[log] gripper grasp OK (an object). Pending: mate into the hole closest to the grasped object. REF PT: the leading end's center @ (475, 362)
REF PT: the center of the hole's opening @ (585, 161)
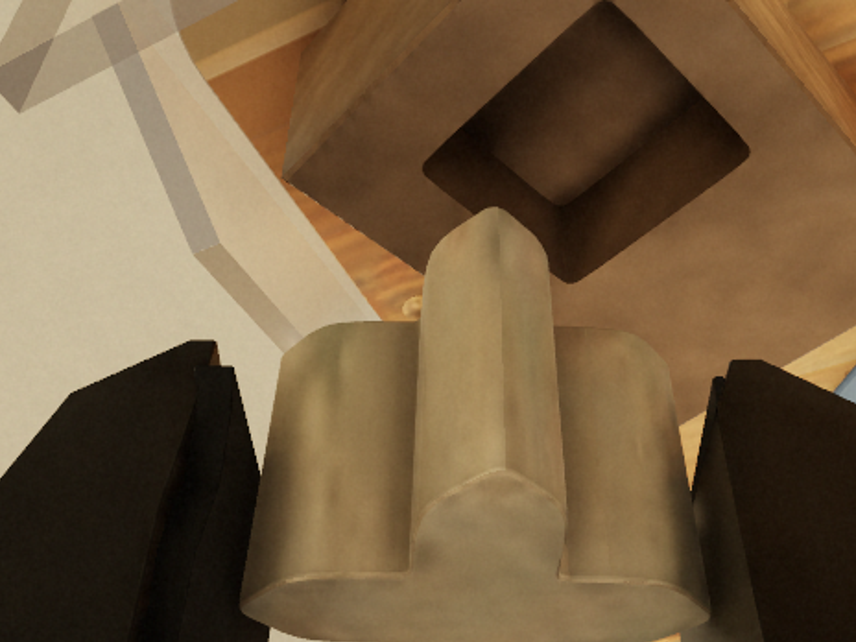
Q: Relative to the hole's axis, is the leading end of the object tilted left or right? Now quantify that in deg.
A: Right, 1.3°
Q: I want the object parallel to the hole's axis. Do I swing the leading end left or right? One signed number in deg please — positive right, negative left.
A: -1.3
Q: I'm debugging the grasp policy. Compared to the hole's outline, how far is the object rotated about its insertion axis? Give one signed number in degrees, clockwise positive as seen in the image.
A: 4.3°
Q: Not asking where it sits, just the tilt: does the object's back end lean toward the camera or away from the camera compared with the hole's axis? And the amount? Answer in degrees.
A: Toward, 1.1°
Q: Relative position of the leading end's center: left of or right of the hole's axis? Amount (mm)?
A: Left, 12.3 mm
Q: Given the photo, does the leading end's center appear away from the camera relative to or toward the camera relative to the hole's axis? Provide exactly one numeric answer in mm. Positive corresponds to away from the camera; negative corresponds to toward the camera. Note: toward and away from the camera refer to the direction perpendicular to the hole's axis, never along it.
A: -1.8
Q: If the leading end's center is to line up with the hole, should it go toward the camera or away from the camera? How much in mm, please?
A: Away, 1.8 mm
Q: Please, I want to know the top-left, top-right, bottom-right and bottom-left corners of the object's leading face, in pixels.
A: (273, 357), (496, 196), (675, 367), (461, 481)
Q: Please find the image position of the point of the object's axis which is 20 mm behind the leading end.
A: (476, 560)
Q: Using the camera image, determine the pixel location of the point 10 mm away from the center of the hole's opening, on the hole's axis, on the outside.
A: (595, 222)
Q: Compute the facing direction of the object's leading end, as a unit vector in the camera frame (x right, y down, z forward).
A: [0.00, -0.78, 0.63]
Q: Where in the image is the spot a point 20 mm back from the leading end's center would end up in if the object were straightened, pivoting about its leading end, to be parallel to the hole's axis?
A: (483, 562)
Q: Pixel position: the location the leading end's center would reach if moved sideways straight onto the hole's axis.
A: (618, 361)
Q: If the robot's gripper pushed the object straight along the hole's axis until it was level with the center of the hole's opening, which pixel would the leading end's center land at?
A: (468, 161)
